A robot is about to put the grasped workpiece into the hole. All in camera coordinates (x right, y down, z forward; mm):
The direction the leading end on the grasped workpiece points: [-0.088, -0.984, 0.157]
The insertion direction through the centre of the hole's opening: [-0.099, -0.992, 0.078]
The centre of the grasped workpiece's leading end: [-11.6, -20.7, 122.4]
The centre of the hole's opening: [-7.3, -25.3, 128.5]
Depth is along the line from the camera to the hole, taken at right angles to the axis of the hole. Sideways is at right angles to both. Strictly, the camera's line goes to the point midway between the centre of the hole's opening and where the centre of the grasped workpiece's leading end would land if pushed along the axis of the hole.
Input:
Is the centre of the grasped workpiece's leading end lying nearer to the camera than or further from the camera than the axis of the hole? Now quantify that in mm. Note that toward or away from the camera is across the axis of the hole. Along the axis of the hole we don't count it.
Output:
5 mm nearer
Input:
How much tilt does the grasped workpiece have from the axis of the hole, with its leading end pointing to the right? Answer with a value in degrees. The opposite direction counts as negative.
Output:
1
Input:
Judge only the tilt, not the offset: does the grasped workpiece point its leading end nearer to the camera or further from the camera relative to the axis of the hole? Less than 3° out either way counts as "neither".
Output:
Further
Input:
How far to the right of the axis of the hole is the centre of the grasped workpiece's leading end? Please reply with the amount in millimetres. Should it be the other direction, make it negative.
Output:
-5
